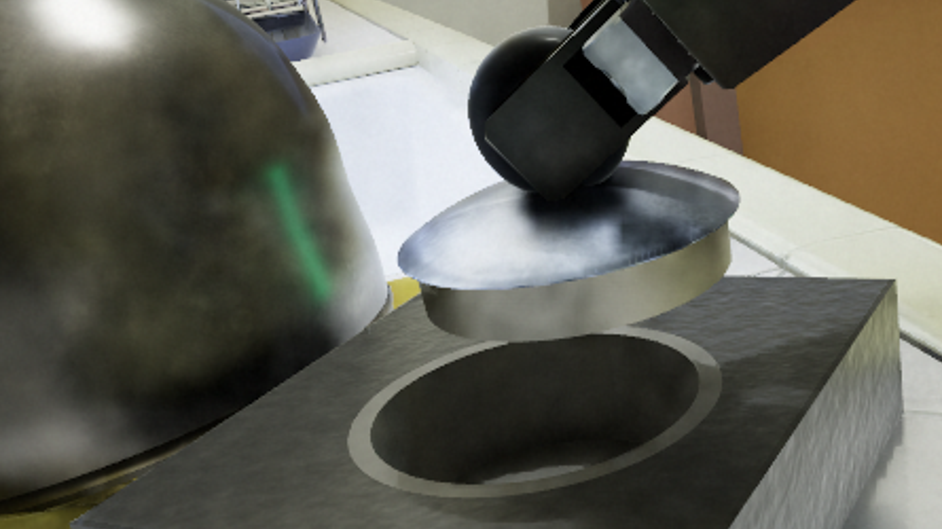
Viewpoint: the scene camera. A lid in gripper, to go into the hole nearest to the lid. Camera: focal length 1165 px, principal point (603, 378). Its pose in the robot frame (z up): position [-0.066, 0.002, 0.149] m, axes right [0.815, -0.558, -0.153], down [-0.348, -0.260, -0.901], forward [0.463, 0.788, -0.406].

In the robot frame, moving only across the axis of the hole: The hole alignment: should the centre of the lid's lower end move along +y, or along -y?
+y

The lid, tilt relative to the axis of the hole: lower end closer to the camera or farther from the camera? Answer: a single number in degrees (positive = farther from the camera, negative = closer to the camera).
0

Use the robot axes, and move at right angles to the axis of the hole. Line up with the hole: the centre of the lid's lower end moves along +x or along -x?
-x

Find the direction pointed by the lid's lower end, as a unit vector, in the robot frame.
[0.02, 0.00, -1.00]

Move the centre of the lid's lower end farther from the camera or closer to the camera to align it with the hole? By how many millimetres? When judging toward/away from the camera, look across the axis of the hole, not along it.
0 mm

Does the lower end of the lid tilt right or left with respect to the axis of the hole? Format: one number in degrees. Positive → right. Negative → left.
+1

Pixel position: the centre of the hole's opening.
(534, 399)

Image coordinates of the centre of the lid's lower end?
(577, 277)

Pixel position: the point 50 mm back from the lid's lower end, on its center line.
(533, 47)

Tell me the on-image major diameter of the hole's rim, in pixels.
334 px

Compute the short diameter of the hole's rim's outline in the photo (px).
139 px

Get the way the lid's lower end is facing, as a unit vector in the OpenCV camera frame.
[0.17, 0.89, 0.41]

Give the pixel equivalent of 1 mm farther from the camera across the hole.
1.8

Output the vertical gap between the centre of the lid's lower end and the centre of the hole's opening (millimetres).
27 mm

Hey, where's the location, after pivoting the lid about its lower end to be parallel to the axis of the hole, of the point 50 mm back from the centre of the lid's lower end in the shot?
(537, 46)
